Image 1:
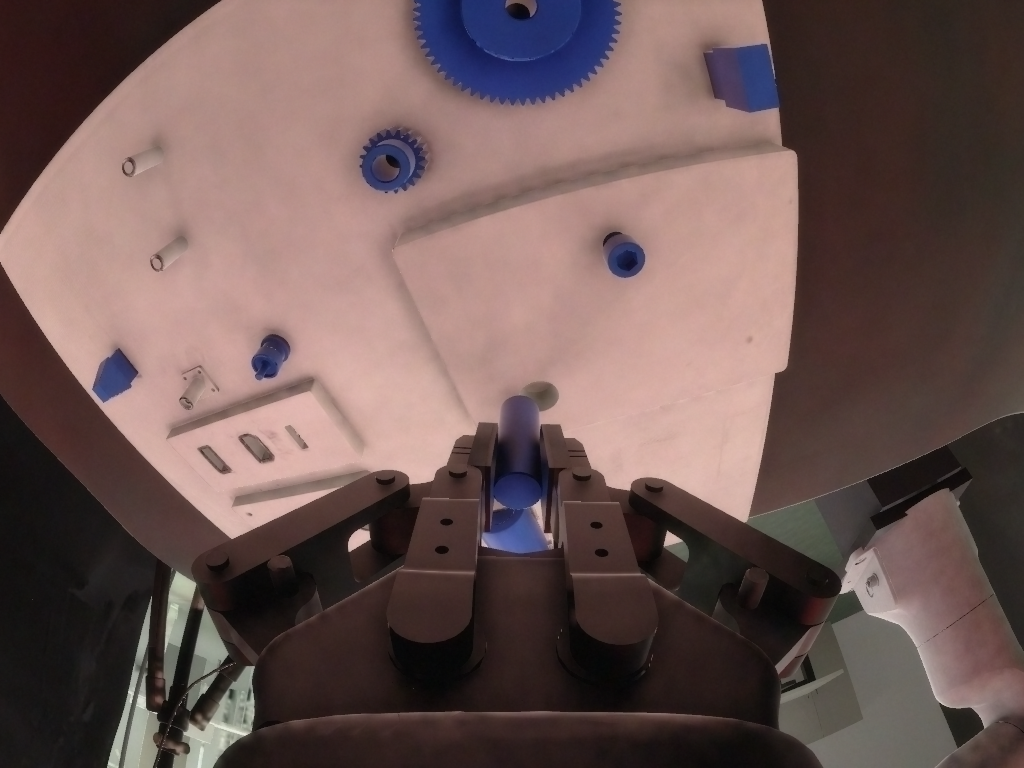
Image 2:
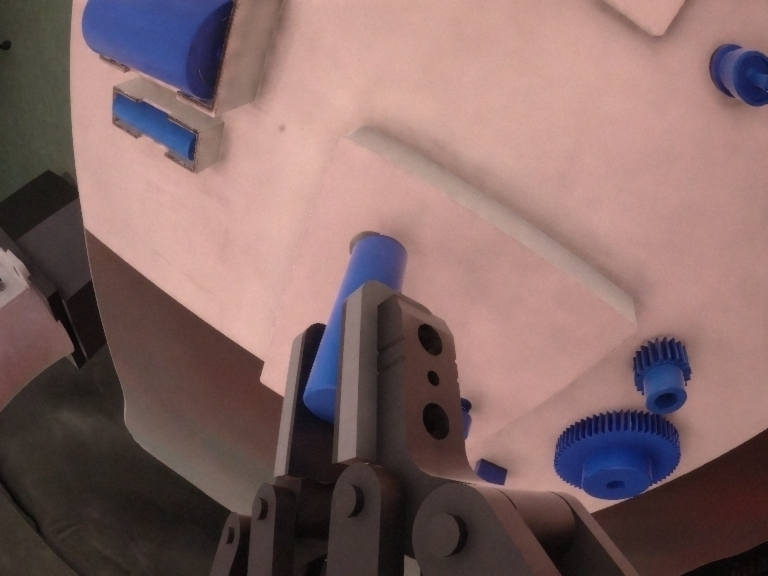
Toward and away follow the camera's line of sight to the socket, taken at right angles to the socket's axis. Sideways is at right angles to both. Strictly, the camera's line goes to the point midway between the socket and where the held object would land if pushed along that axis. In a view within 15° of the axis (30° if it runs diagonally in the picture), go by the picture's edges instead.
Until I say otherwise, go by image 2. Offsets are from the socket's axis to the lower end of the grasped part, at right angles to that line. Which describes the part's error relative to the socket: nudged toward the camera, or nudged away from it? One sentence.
It's nudged toward the camera.
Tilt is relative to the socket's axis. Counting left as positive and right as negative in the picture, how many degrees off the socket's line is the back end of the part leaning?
-12.6°
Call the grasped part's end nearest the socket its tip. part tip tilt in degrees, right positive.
-12.6
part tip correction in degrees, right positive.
12.6
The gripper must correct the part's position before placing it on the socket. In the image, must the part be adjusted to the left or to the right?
To the left
